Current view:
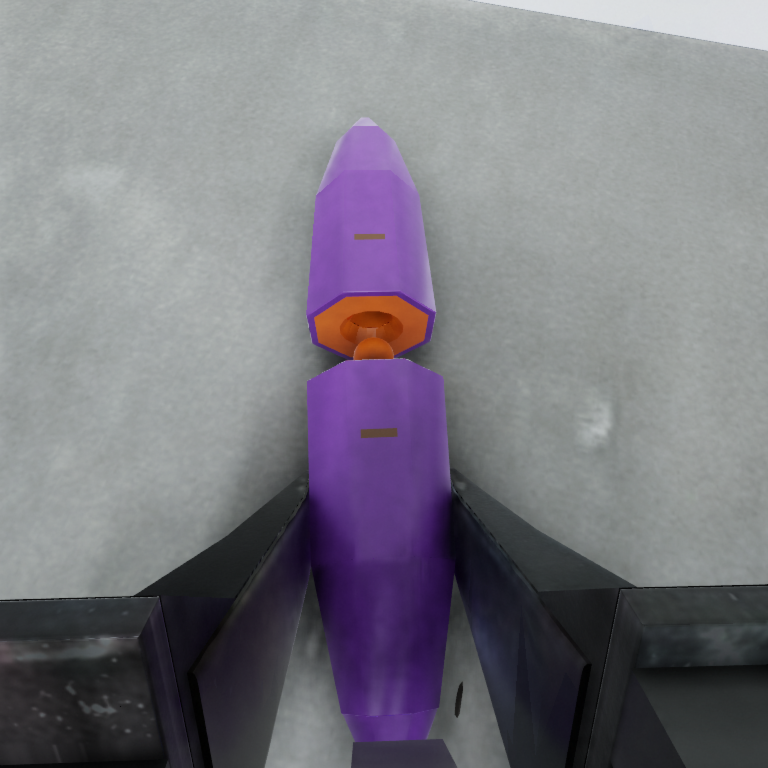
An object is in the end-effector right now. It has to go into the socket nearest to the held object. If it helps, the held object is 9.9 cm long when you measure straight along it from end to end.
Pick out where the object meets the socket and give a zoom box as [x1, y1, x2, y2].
[280, 250, 470, 440]
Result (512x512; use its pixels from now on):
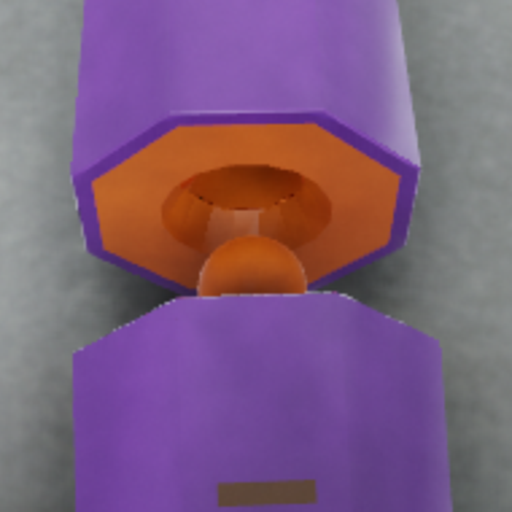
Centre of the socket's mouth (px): (246, 212)
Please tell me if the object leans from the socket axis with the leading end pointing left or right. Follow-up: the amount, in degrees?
Left, 1°
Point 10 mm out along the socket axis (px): (249, 299)
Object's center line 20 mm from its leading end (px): (258, 424)
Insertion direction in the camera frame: [-0.04, -0.90, 0.44]
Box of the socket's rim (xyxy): [165, 166, 327, 254]
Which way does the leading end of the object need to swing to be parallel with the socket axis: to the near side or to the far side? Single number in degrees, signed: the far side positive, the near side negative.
1
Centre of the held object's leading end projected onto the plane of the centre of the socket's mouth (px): (250, 222)
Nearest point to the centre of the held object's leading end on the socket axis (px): (247, 233)
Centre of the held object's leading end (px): (250, 243)
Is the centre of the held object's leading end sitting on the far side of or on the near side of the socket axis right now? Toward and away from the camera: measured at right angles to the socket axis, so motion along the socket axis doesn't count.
Far side
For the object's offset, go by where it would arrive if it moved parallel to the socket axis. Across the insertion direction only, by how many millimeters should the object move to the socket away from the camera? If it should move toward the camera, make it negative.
-1.9 mm
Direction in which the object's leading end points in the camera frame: [-0.05, -0.90, 0.43]
